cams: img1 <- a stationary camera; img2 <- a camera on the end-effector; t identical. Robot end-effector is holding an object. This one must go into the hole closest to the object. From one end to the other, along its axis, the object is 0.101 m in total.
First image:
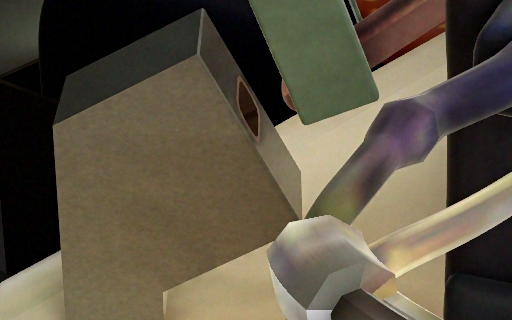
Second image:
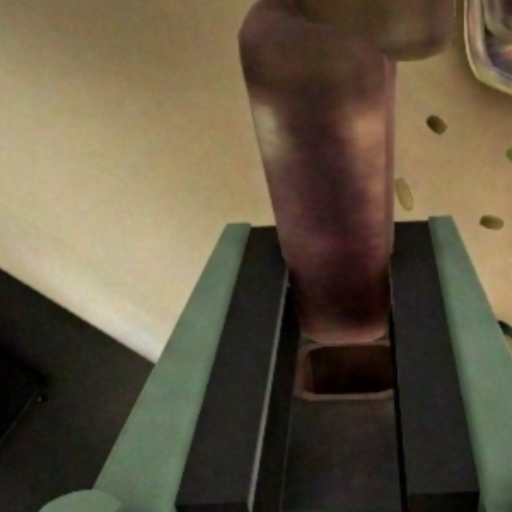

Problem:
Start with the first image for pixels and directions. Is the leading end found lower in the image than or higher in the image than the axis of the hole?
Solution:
Lower

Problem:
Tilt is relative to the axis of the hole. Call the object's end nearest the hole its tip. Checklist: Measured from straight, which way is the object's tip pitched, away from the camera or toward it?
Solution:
The tip is pitched 2° away from the camera.

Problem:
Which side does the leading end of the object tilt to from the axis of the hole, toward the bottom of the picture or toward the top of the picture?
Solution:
Down

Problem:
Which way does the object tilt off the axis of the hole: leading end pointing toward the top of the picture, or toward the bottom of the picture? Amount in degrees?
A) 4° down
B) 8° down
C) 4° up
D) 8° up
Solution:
B
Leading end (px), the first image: (286, 97)
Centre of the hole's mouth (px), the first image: (248, 108)
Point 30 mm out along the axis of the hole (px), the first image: (341, 63)
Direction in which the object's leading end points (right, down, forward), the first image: [-0.81, 0.54, 0.26]
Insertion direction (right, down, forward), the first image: [-0.88, 0.42, 0.23]
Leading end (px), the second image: (349, 328)
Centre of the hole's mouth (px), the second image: (350, 368)
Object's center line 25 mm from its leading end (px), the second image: (341, 255)
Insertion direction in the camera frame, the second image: [0.00, 0.78, 0.62]
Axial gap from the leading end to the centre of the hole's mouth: 11.2 mm
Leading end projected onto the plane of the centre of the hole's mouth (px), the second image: (350, 360)
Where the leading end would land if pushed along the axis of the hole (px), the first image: (252, 114)

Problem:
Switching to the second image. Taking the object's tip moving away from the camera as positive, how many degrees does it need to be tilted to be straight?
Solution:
-8°

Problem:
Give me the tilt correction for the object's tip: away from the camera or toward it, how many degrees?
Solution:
Toward the camera, 8°
